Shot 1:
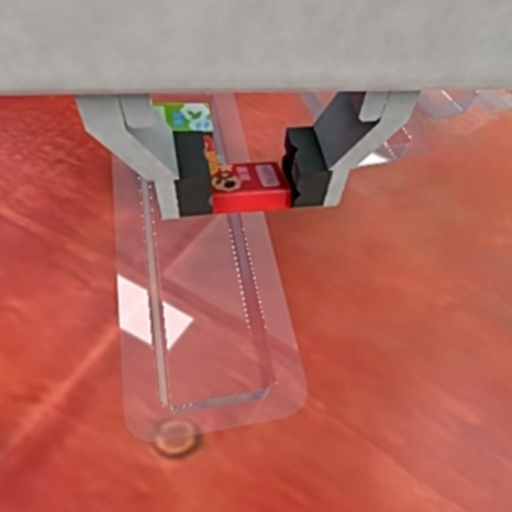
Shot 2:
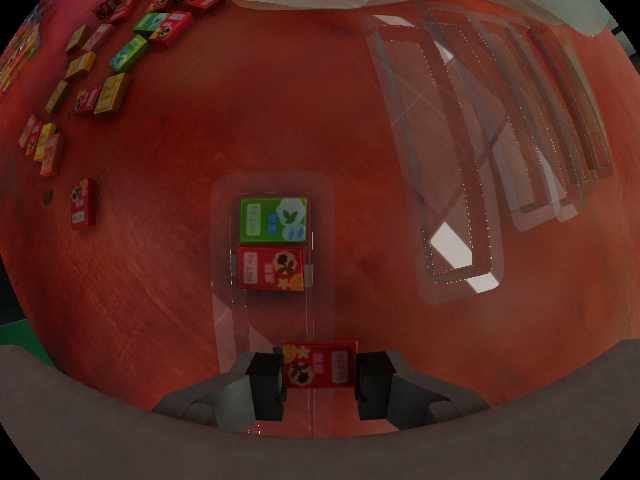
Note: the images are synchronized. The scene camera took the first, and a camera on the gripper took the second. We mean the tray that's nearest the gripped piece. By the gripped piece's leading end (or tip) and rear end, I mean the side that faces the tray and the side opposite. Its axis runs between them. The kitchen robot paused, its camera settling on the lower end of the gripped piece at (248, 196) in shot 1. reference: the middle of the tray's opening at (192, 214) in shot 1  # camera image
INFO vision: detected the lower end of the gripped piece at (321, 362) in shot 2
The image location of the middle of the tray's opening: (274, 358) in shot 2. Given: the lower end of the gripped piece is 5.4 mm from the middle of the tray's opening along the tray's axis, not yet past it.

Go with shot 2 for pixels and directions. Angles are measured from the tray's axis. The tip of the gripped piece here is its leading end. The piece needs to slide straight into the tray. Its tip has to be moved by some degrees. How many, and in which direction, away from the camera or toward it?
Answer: 10 degrees, toward the camera.

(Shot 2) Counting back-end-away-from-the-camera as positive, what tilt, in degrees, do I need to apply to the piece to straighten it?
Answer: 10 degrees

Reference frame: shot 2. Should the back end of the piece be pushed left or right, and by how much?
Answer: Right, 2°

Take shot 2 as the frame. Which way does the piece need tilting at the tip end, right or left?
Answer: Left

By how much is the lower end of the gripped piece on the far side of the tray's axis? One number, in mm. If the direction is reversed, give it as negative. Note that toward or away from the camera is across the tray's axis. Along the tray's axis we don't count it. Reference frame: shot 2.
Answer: -3.5

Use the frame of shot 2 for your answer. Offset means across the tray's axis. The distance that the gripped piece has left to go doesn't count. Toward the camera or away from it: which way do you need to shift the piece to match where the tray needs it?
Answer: Away

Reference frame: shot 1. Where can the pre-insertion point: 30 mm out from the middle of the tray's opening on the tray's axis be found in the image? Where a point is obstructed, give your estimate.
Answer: (186, 132)

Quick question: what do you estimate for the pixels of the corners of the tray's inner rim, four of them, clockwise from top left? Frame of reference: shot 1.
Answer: (132, 92), (212, 93), (277, 387), (160, 407)

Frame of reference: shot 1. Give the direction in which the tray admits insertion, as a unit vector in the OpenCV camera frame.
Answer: [-0.18, 0.51, 0.84]

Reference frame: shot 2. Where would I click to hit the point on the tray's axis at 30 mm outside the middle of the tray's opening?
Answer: (259, 404)

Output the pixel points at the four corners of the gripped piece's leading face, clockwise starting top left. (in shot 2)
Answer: (284, 339), (358, 338), (357, 383), (285, 383)

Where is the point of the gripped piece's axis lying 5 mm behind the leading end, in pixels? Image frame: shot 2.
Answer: (322, 366)

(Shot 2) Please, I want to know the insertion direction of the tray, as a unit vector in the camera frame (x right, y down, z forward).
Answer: [-0.03, 0.00, 1.00]

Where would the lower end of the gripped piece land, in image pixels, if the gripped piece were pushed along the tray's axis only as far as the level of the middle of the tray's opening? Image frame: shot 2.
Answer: (321, 355)

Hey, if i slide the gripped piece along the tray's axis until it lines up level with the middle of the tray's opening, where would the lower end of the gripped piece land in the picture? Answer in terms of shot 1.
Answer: (247, 208)

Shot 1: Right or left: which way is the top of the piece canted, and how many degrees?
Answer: Left, 3 degrees

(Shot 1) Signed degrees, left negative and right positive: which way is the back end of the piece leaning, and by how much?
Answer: -3°

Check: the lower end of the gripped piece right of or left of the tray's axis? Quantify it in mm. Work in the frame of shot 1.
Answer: right, 17.3 mm

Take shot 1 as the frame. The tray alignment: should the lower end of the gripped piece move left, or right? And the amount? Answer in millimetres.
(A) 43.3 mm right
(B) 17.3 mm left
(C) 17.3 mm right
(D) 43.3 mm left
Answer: B
